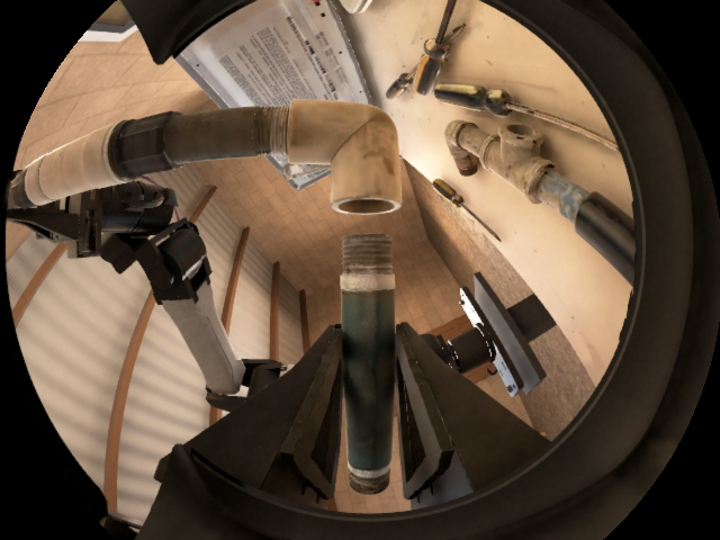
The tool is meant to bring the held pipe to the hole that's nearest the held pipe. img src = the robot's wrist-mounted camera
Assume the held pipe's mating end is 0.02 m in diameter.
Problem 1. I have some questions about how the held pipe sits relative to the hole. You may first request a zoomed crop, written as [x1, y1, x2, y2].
[190, 130, 490, 430]
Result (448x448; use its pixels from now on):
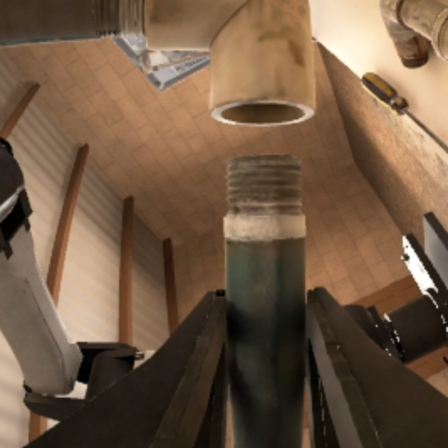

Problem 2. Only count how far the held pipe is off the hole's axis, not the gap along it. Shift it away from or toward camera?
Toward

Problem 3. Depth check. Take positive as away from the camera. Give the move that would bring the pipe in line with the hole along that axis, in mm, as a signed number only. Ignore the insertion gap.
-4

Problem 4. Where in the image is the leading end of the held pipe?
(263, 160)

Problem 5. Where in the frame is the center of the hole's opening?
(262, 114)

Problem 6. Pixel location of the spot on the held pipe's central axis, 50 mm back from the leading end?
(266, 346)

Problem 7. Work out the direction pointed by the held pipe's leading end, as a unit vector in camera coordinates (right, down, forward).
[-0.02, -1.00, 0.01]

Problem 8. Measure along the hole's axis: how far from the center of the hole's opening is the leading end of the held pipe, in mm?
11 mm

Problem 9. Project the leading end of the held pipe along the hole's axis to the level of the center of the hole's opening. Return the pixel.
(262, 117)

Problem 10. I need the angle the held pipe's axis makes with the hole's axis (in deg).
1.0°
